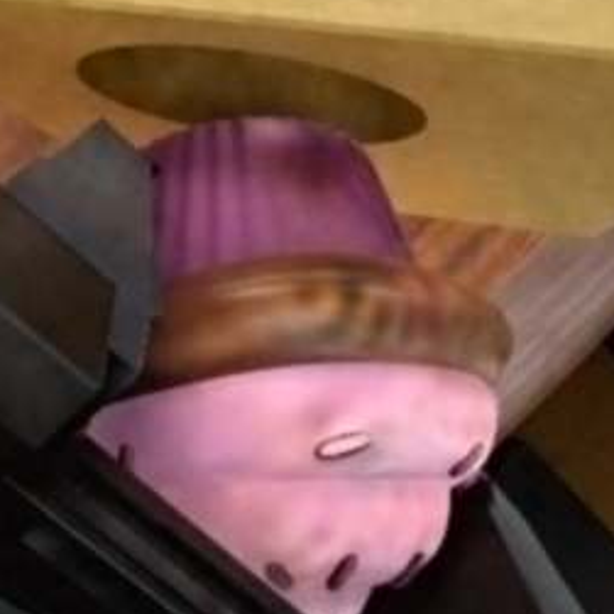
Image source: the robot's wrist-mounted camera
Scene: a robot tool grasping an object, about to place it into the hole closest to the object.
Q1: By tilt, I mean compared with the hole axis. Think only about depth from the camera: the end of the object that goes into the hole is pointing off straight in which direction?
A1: Away from the camera
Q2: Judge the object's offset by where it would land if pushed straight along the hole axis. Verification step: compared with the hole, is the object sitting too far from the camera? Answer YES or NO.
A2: YES
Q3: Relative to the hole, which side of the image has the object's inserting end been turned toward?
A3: Left
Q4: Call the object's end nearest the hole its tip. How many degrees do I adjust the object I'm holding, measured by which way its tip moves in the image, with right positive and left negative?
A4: 13°
